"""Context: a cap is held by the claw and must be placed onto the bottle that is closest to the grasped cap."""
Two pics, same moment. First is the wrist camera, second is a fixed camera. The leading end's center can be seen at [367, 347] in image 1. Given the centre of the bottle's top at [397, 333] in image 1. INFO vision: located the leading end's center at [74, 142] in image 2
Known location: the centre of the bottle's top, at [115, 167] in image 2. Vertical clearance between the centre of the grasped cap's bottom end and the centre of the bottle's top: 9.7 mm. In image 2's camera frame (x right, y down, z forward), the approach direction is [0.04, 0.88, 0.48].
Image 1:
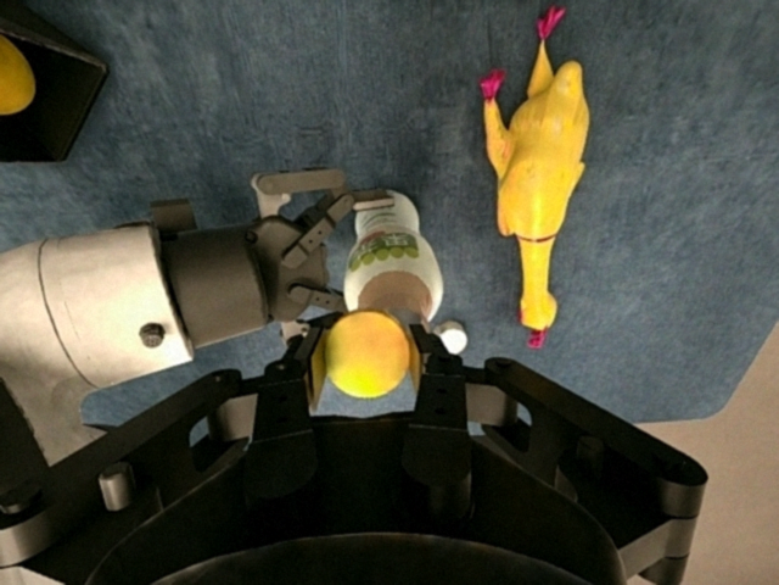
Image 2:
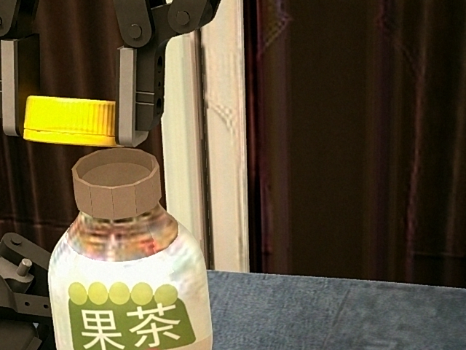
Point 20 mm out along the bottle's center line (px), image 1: [401, 358]
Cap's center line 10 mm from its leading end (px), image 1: [367, 351]
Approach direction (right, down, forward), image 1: [-0.06, -0.46, 0.88]
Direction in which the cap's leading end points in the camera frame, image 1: [-0.05, -0.03, 1.00]
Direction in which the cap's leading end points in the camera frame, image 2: [-0.07, 1.00, 0.06]
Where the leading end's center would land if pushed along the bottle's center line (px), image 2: [77, 165]
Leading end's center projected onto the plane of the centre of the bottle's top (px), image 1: [367, 335]

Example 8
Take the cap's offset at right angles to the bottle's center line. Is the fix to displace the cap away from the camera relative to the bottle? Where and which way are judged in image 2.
No

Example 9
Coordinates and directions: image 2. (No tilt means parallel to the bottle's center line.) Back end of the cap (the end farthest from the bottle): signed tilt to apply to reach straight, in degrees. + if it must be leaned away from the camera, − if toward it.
-24°

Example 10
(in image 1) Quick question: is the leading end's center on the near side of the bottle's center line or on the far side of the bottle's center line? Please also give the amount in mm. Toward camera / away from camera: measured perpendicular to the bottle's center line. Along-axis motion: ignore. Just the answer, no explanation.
0.2 mm to the far side
